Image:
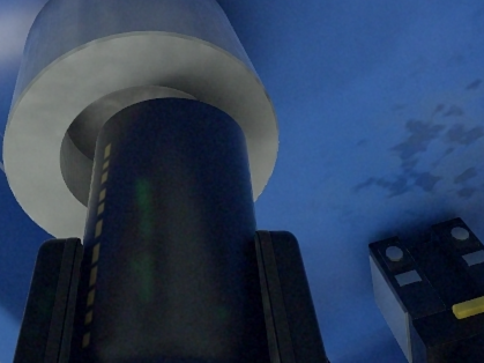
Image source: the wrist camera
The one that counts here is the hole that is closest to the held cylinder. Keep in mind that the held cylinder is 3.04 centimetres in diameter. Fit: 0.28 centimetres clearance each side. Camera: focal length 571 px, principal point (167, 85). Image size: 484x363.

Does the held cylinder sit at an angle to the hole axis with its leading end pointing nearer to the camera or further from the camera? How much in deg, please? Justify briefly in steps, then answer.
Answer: Leading end at (171, 147)
30 mm back along its center line: (170, 286)
If it were straight, that would be at (194, 258)
The difference has a component of 28.0 px further from the camera
At about 4.35 px/mm, that's 28.0 / 4.35 = 6.4 mm
Its tail end leans asin(6.4 / 30) = 12° that way, so its leading end points nearer to the camera
Answer: Nearer, 12°

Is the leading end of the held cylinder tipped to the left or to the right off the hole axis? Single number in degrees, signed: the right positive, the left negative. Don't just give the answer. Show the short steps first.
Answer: Leading end at (171, 147)
30 mm back along its center line: (170, 286)
If it were straight, that would be at (194, 258)
The difference has a component of 28.4 px to the left
At about 6.2 px/mm, that's 28.4 / 6.2 = 4.6 mm
Its tail end leans asin(4.6 / 30) = 9° that way, so its leading end points to the right
Answer: 9

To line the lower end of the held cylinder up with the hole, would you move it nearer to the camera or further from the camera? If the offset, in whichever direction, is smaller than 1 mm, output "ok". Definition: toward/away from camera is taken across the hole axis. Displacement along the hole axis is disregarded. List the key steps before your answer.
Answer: Leading end at (171, 147), hole at (144, 158)
Gap along the axis ≈ 4.3 mm
Pushed straight in, it lands at (168, 135)
Its miss has a component of 18.6 px nearer to the camera
Scale that way ≈ 3.84 px/mm
Offset = 18.6 / 3.84 = 4.8 mm
Answer: Further
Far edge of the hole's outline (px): (156, 220)
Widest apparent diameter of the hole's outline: 168 px
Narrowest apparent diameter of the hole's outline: 135 px
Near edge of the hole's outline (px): (131, 87)
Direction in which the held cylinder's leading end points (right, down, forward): [0.01, -0.68, 0.73]
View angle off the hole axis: 37°
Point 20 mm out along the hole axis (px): (153, 224)
